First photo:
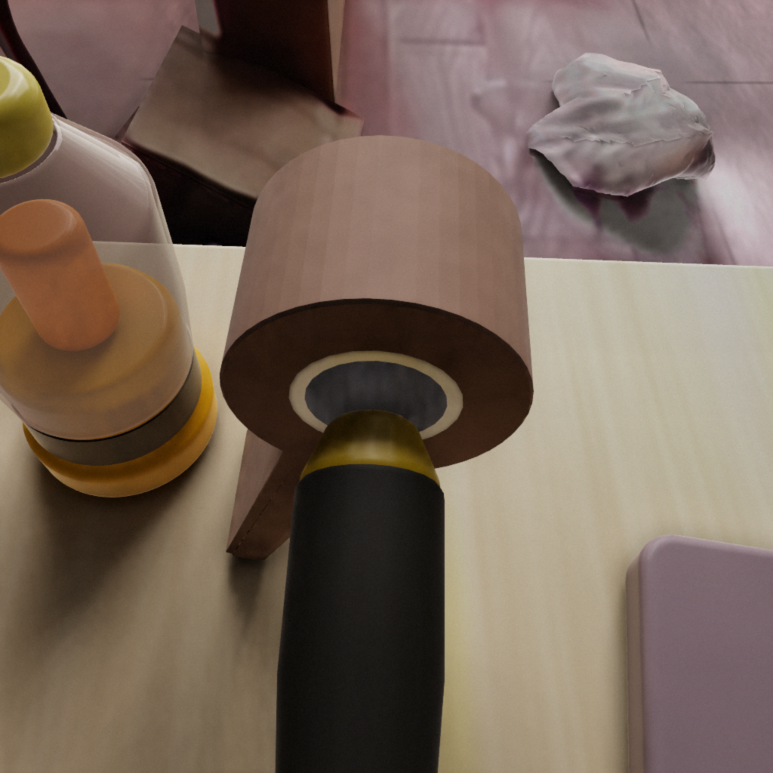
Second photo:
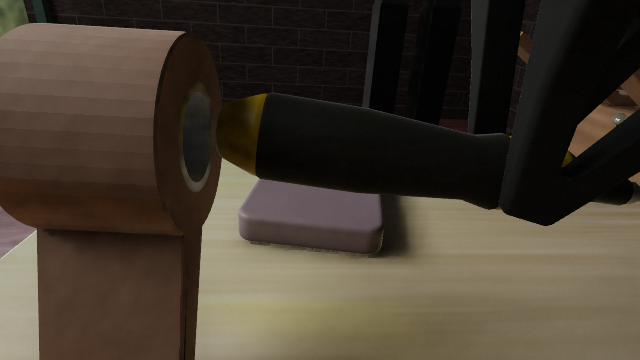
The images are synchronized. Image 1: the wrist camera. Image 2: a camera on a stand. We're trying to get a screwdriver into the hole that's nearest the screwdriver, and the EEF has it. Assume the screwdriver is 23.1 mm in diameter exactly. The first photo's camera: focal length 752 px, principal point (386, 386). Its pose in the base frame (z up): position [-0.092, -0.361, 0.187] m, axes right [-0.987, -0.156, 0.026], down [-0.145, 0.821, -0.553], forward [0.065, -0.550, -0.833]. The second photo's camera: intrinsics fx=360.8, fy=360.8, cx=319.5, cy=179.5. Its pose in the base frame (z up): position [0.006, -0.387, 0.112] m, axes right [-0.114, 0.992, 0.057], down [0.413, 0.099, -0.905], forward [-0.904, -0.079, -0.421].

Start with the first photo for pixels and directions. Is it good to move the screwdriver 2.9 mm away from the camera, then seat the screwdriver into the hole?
Not yet. Tilt the screwdriver's back end 7 deg towards the camera, pivoting on its leading end. Then make that move, and slide it straight in.
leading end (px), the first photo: (373, 420)
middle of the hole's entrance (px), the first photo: (375, 402)
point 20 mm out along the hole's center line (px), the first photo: (368, 511)
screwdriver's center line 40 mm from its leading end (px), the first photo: (360, 684)
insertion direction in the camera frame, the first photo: [0.05, -0.83, 0.55]
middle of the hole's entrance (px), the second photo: (198, 137)
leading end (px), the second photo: (217, 128)
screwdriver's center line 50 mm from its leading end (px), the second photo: (400, 157)
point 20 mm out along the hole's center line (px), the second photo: (273, 141)
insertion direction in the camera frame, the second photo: [-1.00, -0.05, -0.02]
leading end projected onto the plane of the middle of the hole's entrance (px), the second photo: (197, 127)
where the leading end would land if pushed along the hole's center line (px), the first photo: (374, 392)
